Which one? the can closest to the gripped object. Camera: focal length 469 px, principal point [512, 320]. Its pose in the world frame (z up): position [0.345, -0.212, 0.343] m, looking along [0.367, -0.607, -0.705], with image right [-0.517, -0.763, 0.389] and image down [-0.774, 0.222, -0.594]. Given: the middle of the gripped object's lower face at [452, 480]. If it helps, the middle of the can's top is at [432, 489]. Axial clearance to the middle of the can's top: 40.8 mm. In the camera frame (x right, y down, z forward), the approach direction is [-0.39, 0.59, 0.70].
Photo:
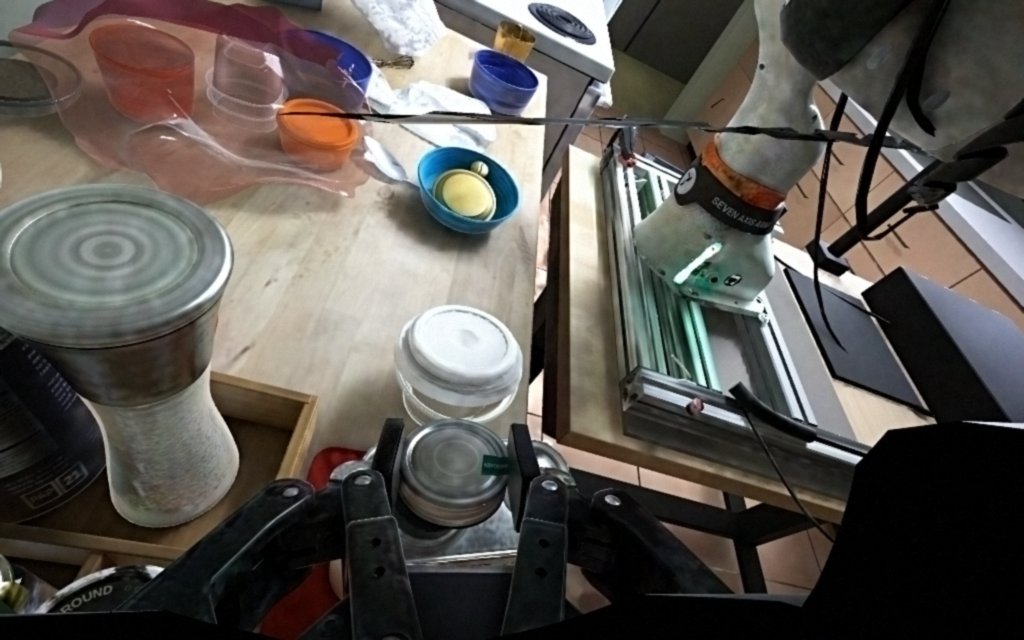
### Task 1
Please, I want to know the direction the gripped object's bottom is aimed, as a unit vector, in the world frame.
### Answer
[-0.37, 0.03, -0.93]
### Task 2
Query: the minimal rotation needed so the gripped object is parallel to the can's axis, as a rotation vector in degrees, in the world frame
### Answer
[-2, -22, 0]
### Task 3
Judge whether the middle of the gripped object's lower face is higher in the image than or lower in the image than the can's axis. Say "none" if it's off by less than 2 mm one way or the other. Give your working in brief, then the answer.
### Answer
Bottom at [452, 480], can at [432, 489]
Gap along the axis ≈ 40.8 mm
Pushed straight on, it lands at [425, 511]
Its miss has a component of 23.4 px down in the image
Scale that way ≈ 2.2 px/mm
Offset = 23.4 / 2.2 = 10.6 mm
=> lower
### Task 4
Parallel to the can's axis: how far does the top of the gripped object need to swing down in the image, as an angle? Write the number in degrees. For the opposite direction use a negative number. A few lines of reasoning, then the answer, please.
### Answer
Bottom at [452, 480]
10 mm back along its center line: [455, 462]
If it were straight, that would be at [460, 470]
The difference has a component of 8.1 px up in the image
At about 2.54 px/mm, that's 8.1 / 2.54 = 3.2 mm
Its top leans asin(3.2 / 10) = 19° that way, so its bottom points down in the image
=> 19
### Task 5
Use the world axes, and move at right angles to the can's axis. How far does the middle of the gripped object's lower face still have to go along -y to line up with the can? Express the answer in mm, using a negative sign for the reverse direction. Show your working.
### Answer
Move right ≈ 2.1 mm, along [-0.56, -0.83, 0.00]
Move down in the image ≈ -10.6 mm, along [-0.83, 0.56, 0.00]
y: 2.1 × -0.83 + -10.6 × 0.56 = -7.7 mm
=> 7.7
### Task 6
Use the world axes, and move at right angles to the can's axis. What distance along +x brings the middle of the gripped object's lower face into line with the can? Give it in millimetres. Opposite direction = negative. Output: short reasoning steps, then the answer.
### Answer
Move right ≈ 2.1 mm, along [-0.56, -0.83, 0.00]
Move down in the image ≈ -10.6 mm, along [-0.83, 0.56, 0.00]
x: 2.1 × -0.56 + -10.6 × -0.83 = 7.6 mm
=> 7.6
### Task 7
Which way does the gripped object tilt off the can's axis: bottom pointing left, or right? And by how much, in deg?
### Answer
right, 11°
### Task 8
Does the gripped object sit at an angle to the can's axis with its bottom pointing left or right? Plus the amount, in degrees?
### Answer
right, 11°
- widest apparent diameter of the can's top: 83 px
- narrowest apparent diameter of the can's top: 79 px
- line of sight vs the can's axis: 24°
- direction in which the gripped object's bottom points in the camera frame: [-0.19, 0.84, 0.50]
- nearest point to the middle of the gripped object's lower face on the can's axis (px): [459, 455]
